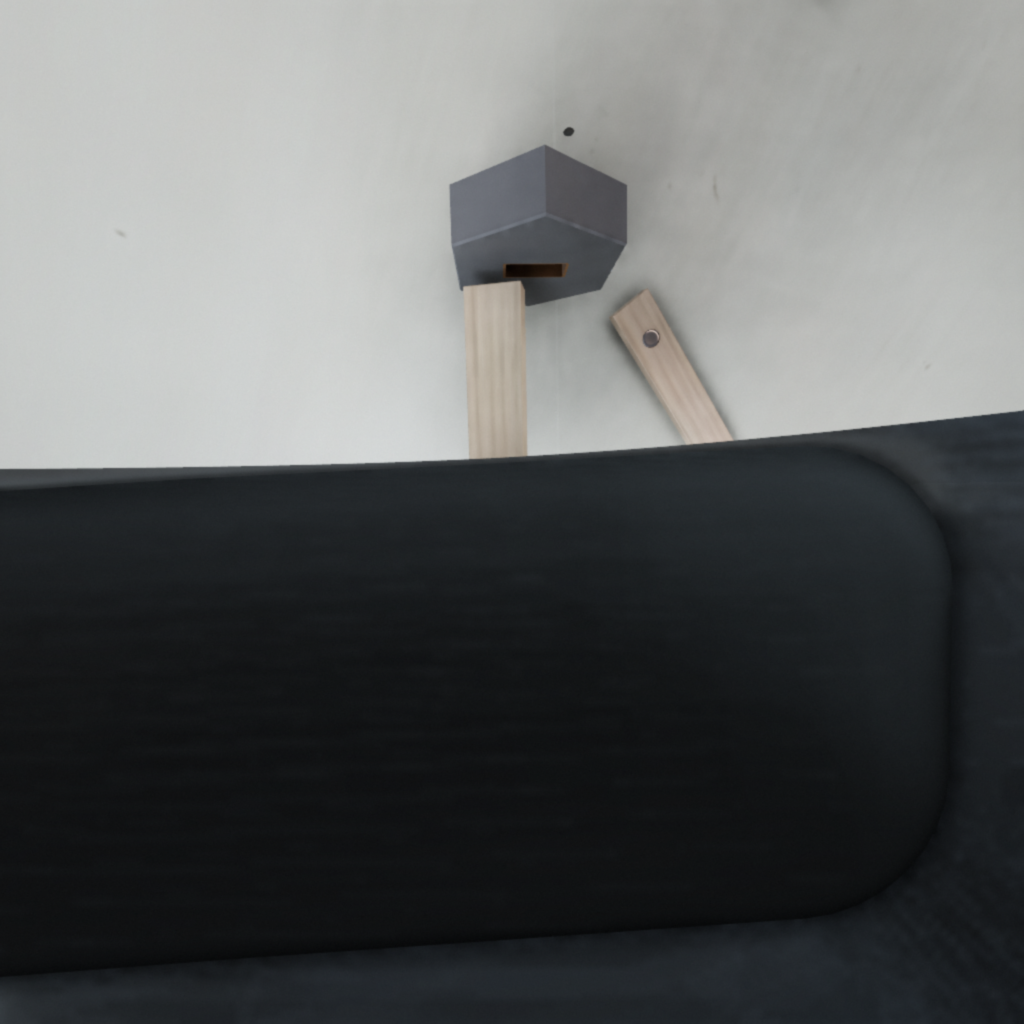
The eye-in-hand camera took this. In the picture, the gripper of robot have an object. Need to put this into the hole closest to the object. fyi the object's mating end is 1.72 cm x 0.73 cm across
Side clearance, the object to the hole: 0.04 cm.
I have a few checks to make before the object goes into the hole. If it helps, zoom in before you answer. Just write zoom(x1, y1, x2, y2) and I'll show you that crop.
zoom(360, 240, 650, 530)
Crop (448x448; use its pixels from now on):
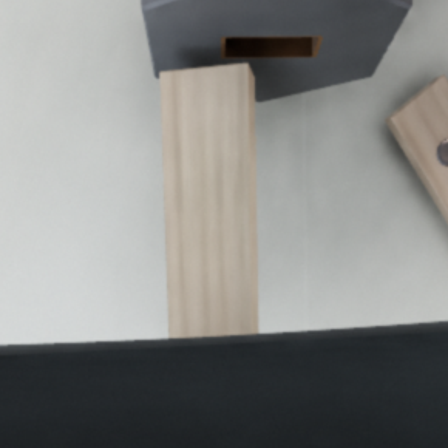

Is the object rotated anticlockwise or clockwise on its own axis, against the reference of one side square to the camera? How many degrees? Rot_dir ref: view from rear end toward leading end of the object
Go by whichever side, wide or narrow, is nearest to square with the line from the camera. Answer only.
13° anticlockwise

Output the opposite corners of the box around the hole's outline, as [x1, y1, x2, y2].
[224, 37, 319, 57]

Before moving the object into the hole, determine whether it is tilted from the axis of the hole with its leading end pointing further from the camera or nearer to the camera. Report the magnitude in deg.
3° nearer

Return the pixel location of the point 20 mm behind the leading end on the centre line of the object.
[210, 182]

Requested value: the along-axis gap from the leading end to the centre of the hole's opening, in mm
6.3

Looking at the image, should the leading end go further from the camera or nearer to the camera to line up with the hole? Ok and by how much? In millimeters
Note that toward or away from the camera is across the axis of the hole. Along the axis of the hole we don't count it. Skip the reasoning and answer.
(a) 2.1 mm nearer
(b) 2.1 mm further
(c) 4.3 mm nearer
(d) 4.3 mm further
d

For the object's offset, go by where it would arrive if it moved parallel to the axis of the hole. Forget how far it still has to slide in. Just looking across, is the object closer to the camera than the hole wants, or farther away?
closer

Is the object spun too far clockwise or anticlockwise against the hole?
anticlockwise

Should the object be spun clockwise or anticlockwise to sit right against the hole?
clockwise

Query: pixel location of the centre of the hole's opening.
[270, 47]

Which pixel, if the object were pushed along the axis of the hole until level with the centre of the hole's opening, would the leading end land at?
[206, 38]

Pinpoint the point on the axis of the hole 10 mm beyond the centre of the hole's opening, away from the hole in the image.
[271, 100]

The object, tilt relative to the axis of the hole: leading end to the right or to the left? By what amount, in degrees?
0°
